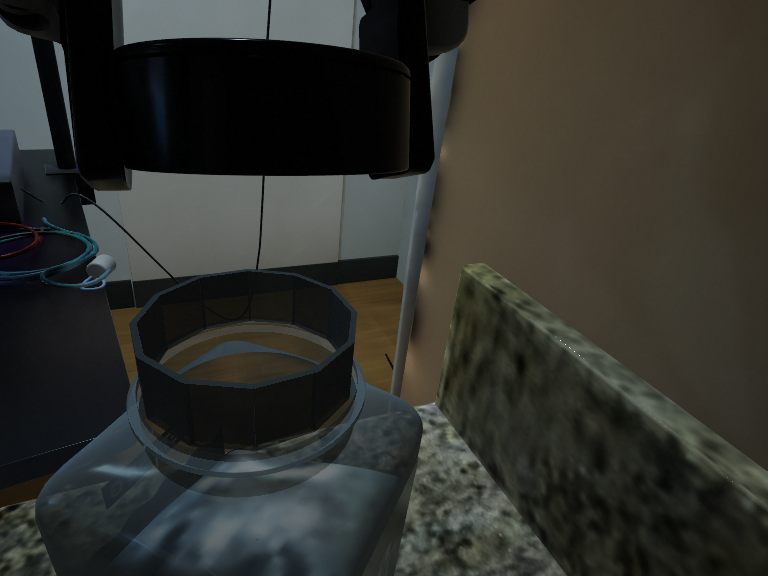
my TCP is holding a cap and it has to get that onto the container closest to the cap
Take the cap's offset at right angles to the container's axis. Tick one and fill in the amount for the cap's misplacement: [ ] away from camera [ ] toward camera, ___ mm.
Away from camera, 4.8 mm
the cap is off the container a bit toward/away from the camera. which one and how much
away, 4.8 mm
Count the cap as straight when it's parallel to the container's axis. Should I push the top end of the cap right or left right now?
Right
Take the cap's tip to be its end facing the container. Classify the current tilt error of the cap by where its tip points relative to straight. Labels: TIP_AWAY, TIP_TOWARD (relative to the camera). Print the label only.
TIP_TOWARD
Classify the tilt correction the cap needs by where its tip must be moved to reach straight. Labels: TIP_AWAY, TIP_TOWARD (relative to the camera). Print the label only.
TIP_AWAY
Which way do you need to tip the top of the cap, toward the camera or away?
toward
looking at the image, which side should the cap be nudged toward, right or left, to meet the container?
left
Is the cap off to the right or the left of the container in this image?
The right
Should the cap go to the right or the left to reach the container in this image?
The left
